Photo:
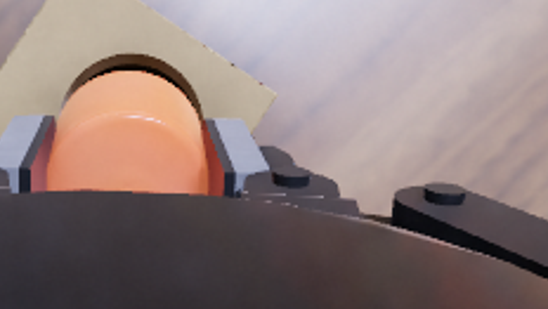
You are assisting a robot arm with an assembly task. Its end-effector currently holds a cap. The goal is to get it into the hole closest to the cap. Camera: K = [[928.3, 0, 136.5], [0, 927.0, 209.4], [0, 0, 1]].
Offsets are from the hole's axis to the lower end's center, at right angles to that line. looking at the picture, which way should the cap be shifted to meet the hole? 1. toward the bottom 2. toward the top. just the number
2

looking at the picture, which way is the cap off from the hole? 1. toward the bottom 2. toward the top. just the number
1

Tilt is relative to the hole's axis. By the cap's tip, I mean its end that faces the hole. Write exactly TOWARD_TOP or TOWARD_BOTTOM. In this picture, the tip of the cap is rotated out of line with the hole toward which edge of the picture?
TOWARD_TOP
